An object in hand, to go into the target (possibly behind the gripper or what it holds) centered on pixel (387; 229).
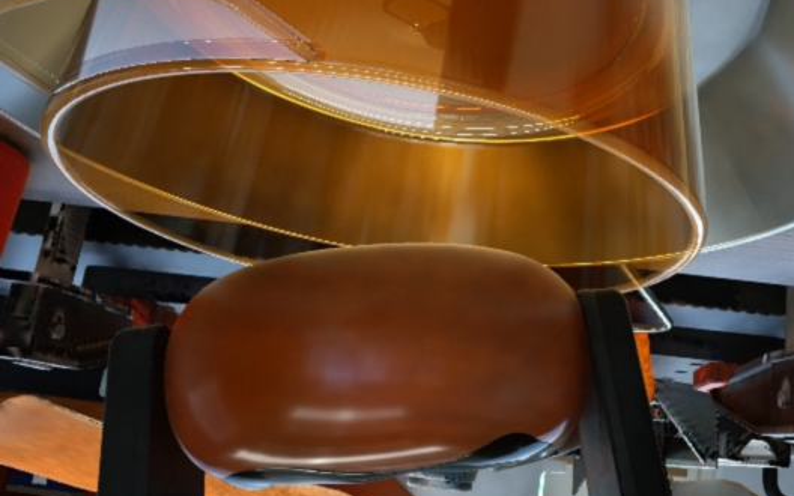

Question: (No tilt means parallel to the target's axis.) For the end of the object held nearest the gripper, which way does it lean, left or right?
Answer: right
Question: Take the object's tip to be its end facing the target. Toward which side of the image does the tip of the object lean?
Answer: Left
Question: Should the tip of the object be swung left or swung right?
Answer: It should be swung right.
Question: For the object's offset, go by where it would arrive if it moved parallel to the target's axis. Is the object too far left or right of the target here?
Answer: right
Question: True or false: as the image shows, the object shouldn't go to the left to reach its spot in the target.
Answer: False
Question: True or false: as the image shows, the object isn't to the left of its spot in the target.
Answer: True
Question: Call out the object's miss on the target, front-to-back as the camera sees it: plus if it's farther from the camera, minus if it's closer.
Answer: +9.1 mm
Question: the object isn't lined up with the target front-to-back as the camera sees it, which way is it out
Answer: back, away from the camera
